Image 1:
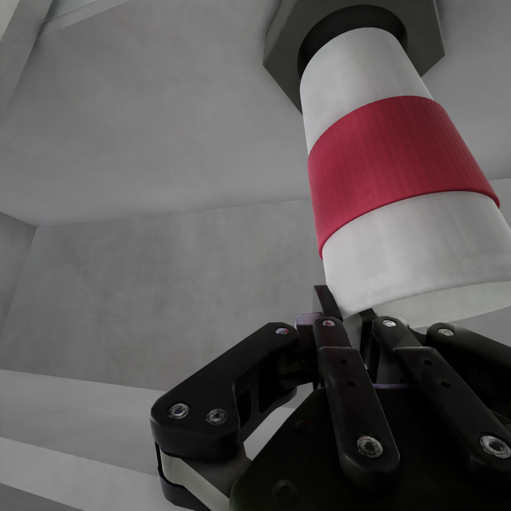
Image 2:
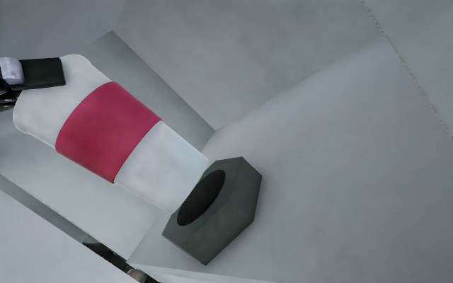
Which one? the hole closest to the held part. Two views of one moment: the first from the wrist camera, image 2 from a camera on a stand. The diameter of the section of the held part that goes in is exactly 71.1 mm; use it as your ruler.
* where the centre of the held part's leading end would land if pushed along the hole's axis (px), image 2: (201, 195)
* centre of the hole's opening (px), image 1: (350, 60)
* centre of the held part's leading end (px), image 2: (190, 186)

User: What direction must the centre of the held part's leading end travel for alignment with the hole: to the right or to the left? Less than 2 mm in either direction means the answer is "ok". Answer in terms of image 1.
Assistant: ok
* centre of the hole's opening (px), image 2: (200, 196)
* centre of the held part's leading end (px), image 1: (349, 79)
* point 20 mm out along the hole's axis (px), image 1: (350, 83)

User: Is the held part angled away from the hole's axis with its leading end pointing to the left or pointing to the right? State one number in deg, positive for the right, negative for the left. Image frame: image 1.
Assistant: -12

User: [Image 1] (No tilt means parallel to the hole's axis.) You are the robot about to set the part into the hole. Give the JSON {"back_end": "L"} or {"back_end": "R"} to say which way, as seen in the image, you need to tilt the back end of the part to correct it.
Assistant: {"back_end": "L"}
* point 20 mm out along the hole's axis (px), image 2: (186, 184)
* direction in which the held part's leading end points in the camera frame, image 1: [-0.11, -0.91, 0.41]
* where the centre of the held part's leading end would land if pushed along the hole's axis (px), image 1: (349, 61)
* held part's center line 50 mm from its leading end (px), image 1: (368, 135)

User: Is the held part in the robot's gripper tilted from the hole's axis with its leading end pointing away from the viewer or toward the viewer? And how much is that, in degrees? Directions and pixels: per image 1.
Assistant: away, 2 degrees

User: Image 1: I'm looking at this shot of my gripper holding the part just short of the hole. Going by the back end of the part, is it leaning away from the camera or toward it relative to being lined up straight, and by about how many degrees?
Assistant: Toward the camera, 2°

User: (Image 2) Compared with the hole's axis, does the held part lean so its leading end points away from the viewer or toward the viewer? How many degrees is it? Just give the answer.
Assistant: toward, 10 degrees

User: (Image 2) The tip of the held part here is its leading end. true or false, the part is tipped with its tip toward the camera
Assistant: true
